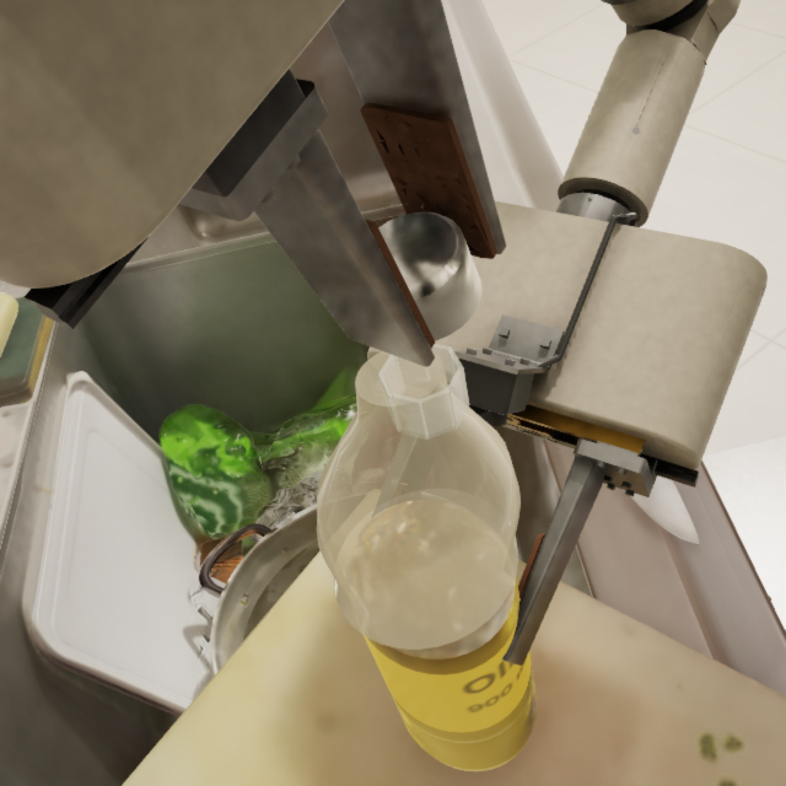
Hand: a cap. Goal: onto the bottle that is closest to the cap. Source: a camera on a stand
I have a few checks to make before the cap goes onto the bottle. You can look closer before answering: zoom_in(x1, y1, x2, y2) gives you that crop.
zoom_in(250, 180, 520, 450)
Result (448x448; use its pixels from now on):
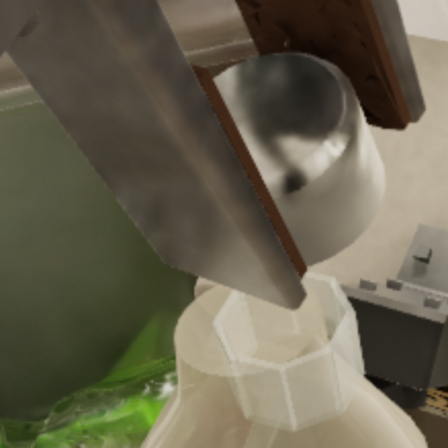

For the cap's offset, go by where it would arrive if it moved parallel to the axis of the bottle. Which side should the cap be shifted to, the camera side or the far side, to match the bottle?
The camera side, 7 mm.

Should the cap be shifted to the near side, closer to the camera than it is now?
Yes

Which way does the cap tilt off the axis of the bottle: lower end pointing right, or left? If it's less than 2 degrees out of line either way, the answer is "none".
Right

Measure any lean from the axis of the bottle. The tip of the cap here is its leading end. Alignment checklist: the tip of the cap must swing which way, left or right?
left

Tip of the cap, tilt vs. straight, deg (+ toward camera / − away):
-9°

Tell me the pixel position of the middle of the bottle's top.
(283, 316)

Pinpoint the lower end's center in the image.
(297, 195)

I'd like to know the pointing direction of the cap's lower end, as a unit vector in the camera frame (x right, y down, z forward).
[0.32, 0.51, 0.80]

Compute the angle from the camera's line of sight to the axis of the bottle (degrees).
45

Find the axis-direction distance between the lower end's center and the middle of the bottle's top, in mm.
20

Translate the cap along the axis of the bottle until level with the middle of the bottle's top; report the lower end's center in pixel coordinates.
(313, 281)

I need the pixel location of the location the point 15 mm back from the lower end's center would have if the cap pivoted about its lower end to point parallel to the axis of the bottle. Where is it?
(283, 123)
